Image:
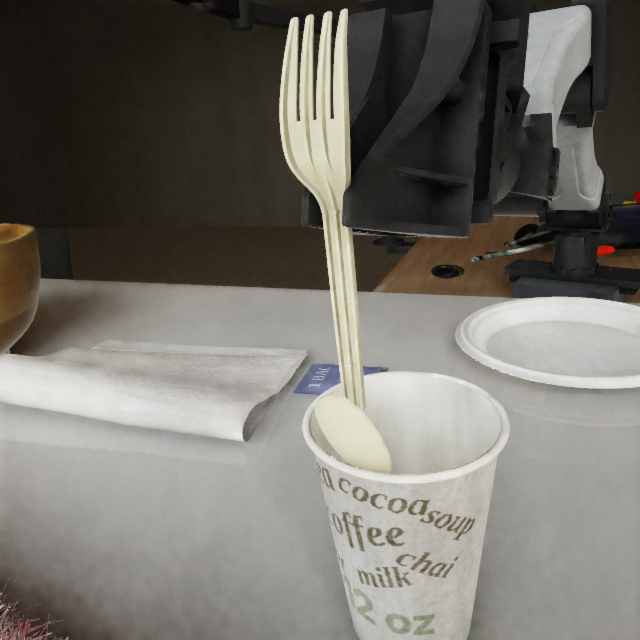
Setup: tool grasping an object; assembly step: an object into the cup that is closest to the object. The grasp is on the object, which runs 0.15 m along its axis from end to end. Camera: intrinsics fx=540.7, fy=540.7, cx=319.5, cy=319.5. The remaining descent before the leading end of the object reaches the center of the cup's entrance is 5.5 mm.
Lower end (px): [354, 409]
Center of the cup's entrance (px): [404, 415]
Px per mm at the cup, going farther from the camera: 1.2
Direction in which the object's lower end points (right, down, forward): [0.11, 0.90, 0.41]
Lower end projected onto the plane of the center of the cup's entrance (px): [355, 420]

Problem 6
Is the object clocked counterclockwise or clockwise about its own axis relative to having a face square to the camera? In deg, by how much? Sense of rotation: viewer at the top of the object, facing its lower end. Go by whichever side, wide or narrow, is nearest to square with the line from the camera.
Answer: Clockwise, 27°

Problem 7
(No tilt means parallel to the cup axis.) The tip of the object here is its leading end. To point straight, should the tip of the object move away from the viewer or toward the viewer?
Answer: toward

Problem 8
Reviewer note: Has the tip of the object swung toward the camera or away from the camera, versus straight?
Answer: The tip has swung 4° away from the camera.

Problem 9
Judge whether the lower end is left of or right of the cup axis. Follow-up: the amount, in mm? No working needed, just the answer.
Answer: Left, 21.3 mm

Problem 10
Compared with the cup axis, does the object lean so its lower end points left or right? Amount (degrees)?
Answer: Right, 1°

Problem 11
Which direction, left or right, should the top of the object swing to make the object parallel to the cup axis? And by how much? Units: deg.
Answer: Right, 1°

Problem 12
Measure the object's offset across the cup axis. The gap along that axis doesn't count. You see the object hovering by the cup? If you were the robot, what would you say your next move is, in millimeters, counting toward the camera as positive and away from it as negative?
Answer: -2.8 mm

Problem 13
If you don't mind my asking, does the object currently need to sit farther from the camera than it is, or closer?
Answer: farther
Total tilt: 4°
